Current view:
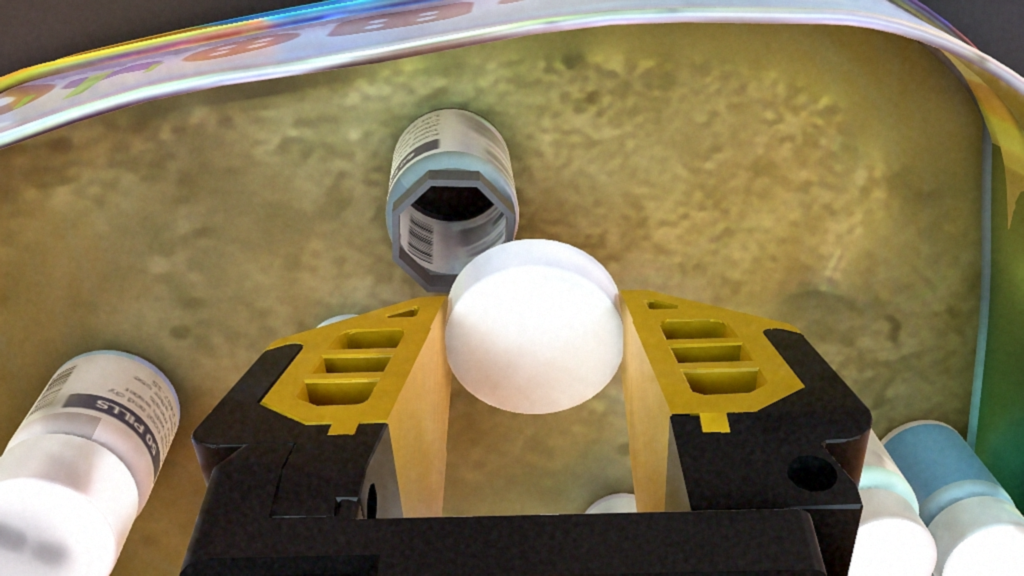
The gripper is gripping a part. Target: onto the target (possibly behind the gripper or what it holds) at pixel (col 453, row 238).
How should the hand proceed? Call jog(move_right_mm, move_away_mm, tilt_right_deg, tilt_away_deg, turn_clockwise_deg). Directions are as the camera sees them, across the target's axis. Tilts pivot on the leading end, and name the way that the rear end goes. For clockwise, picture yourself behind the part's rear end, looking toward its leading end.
jog(-14.6, -4.8, 5, -8, 0)
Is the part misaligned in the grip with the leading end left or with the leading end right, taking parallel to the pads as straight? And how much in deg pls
Left, 0.3°
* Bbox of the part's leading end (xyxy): [447, 237, 621, 381]
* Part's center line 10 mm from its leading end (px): (534, 343)
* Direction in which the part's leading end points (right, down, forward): [0.01, -0.55, 0.84]
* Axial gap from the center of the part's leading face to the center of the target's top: 3.00 cm
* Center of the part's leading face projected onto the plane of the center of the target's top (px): (523, 251)
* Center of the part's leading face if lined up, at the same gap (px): (454, 297)
